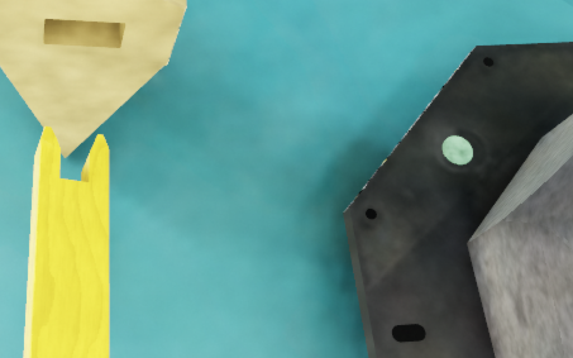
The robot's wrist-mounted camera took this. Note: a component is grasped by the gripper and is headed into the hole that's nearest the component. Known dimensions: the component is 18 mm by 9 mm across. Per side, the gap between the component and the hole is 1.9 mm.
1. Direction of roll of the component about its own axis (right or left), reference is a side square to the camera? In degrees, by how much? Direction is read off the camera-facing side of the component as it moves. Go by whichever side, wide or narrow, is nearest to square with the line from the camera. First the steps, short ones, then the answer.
Across its leading end, its midline runs from (41, 132) to (101, 141)
Square to the camera, that would run from (40, 136) to (102, 138)
So it's rolled about 12° right
So: 12° right

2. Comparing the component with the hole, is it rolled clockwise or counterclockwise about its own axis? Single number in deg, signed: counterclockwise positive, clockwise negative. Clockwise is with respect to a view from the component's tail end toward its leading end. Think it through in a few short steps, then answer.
Across its leading end, its midline runs from (41, 132) to (101, 141)
Matched to the hole, that would run from (40, 135) to (102, 139)
So it's rolled about 8° clockwise
So: -8

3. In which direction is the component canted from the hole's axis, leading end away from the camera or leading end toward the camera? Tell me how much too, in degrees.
11° away

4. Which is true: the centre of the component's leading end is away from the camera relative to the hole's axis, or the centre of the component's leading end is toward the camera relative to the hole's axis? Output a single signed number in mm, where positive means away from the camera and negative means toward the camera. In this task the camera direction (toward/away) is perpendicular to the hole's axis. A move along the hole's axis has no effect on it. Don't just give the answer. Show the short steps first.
Leading end at (71, 137), hole at (83, 33)
Gap along the axis ≈ 30.3 mm
Pushed straight in, it lands at (73, 37)
Its miss has a component of 4.3 px away from the camera
Scale that way ≈ 1.95 px/mm
Offset = 4.3 / 1.95 = 2.2 mm
So: 2.2

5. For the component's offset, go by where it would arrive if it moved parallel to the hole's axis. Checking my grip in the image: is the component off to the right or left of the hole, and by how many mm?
Left, 2.8 mm

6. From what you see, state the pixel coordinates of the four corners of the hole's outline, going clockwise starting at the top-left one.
(44, 18), (126, 23), (120, 48), (42, 43)

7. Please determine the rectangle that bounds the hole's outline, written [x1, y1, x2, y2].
[42, 18, 126, 48]

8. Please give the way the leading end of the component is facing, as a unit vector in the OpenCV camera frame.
[0.00, -0.84, 0.55]

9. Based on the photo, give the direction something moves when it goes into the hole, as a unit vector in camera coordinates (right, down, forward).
[0.00, -0.92, 0.38]

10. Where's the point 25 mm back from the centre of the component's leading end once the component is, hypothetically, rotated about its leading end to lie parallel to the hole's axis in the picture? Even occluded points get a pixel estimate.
(70, 226)

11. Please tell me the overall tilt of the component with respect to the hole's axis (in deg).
11
